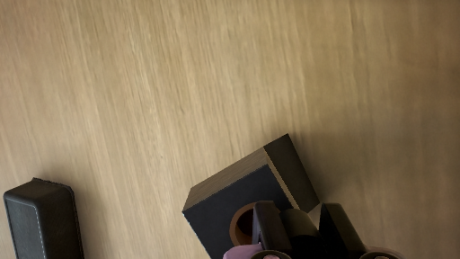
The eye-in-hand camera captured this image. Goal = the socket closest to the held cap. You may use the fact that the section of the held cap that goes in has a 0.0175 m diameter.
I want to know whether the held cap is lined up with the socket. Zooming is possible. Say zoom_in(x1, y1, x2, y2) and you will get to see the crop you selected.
zoom_in(200, 79, 380, 259)
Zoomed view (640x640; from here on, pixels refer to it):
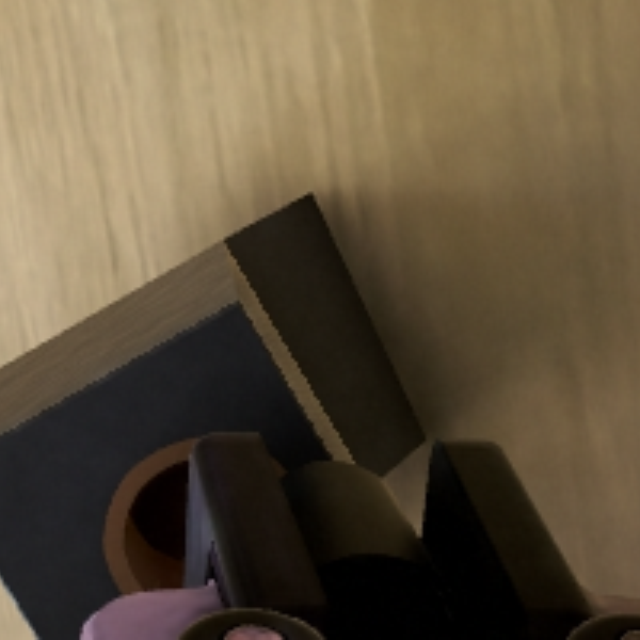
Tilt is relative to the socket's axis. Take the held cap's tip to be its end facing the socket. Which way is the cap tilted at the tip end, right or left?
Left
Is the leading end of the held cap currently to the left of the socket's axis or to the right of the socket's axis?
Right
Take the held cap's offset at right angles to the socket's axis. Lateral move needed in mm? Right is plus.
-12 mm
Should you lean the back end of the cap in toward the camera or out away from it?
toward
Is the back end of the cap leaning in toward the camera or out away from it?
away
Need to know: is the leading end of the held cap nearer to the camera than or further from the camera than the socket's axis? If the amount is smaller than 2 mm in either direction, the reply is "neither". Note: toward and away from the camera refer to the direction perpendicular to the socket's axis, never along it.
neither
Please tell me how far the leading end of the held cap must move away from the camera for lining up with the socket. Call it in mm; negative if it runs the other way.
2
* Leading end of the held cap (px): [326, 528]
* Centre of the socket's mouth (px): [208, 538]
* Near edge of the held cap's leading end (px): [313, 460]
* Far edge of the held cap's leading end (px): [338, 594]
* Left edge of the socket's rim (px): [125, 554]
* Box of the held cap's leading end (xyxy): [250, 458, 401, 595]
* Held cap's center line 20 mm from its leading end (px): [360, 630]
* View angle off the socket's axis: 20.1°
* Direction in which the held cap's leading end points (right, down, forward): [-0.04, -0.28, 0.96]
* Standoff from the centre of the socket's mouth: 8 mm
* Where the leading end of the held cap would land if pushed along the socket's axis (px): [318, 503]
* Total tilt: 8.5°
